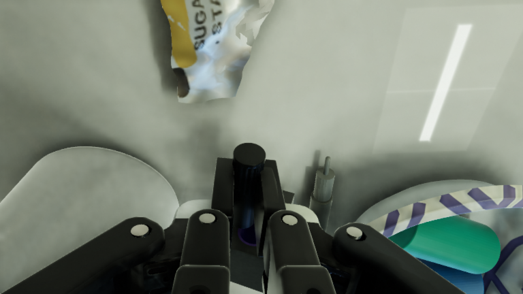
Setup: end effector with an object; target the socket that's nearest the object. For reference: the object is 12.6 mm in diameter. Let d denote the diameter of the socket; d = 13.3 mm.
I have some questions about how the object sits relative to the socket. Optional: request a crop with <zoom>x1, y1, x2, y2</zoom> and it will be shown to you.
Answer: <zoom>170, 100, 330, 260</zoom>
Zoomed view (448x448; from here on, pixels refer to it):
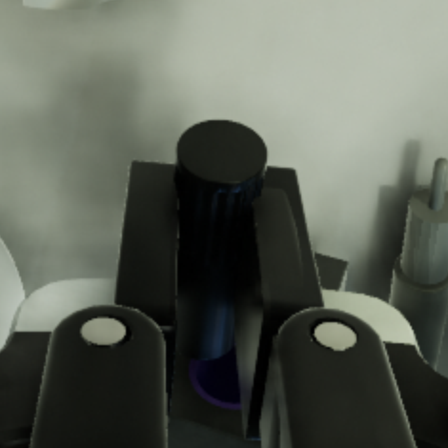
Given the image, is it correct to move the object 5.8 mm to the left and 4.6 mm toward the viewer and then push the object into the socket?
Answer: No. That move goes the wrong way. Swing the object's back end 3 deg to the left and 4 deg away from the viewer, pivoting on its leading end. Shift the object 5.8 mm to the right and 4.6 mm toward the viewer. Then guide it straight in.
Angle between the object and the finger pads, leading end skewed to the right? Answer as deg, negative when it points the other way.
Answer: 1
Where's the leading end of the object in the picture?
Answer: [201, 328]
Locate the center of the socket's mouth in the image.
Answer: [235, 369]
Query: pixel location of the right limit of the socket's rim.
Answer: [274, 370]
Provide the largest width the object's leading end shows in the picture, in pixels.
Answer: 75
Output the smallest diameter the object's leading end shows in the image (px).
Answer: 63
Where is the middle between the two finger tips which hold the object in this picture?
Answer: [208, 226]
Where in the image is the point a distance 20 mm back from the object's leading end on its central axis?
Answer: [210, 252]
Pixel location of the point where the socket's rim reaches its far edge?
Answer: [235, 337]
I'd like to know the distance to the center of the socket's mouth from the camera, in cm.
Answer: 15.9 cm
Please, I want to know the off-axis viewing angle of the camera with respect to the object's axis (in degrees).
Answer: 35
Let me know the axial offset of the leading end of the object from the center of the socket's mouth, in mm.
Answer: 4.6
